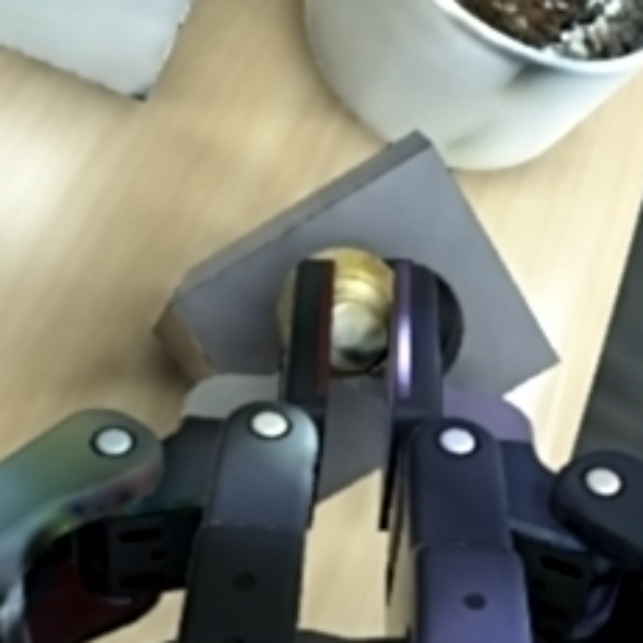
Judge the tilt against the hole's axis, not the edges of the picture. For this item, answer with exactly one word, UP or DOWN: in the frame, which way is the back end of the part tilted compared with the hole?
UP
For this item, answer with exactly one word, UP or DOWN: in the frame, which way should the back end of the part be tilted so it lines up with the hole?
DOWN
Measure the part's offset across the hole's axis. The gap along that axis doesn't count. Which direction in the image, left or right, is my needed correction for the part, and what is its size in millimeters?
Right, 8.4 mm
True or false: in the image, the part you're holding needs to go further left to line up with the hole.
False
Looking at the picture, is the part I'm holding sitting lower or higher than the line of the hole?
higher
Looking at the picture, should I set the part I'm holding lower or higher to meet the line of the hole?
lower
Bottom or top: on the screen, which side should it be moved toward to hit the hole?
bottom
